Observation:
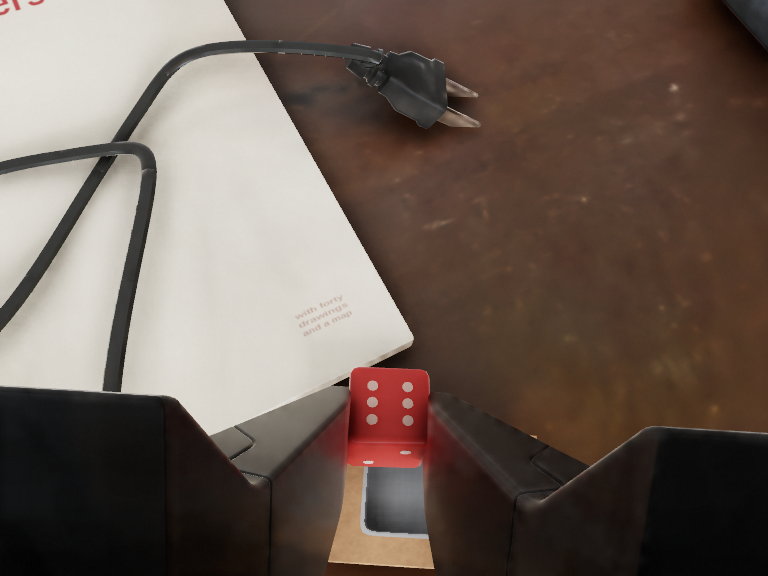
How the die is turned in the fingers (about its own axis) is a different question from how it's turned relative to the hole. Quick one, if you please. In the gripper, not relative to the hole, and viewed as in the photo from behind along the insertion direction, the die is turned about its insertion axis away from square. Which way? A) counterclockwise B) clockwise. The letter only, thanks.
A
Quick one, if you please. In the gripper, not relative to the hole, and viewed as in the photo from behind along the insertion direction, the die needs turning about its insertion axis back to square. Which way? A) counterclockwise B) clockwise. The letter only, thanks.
B
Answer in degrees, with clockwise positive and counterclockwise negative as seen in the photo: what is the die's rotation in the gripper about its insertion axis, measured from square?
-2.4°
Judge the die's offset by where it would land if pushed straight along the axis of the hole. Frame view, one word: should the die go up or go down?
down
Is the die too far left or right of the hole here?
left
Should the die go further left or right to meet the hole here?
right
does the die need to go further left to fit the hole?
no
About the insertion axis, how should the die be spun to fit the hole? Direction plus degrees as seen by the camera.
CW 2.2°
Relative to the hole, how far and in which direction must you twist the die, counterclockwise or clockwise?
Twist it 2.2° clockwise.
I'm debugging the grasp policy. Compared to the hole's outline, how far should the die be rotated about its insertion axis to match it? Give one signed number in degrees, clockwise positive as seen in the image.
2.2°
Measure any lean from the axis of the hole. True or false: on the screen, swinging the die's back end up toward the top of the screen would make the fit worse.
True
